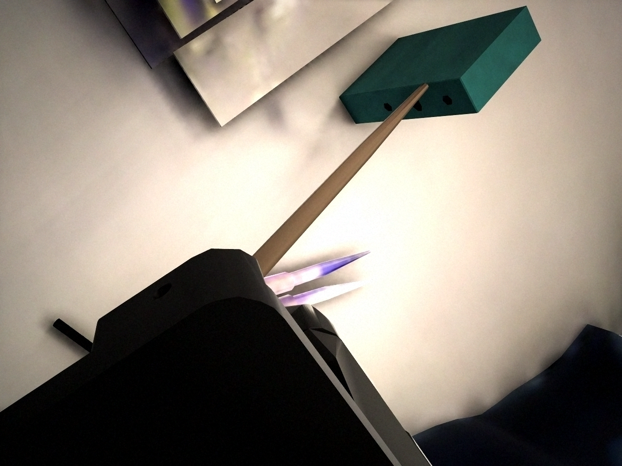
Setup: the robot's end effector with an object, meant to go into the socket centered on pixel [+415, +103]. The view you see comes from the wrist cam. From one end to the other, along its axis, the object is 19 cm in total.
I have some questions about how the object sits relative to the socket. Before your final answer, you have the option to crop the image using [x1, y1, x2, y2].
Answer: [330, 10, 510, 190]
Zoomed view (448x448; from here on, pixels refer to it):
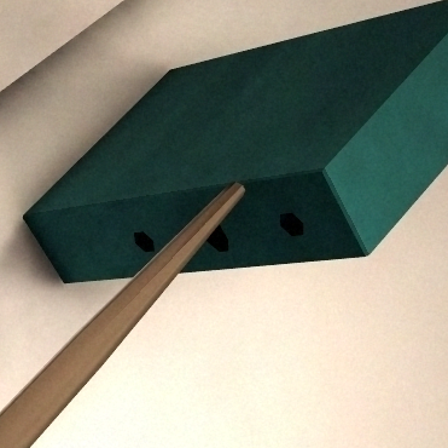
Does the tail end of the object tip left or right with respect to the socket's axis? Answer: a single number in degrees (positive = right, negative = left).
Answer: 0.5
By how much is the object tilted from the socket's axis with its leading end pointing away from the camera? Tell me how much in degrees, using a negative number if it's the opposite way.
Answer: 1.1
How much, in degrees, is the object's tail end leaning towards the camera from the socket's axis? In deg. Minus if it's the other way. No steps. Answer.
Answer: 1.1
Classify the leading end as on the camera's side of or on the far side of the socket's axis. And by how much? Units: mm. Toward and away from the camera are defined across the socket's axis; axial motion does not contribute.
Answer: 23 mm to the camera's side
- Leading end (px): (236, 189)
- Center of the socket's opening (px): (213, 233)
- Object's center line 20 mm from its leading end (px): (154, 278)
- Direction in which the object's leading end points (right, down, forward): [0.62, -0.69, 0.37]
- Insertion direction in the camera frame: [0.64, -0.69, 0.35]
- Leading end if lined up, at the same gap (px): (181, 267)
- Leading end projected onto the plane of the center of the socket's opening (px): (271, 152)
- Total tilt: 1.2 degrees
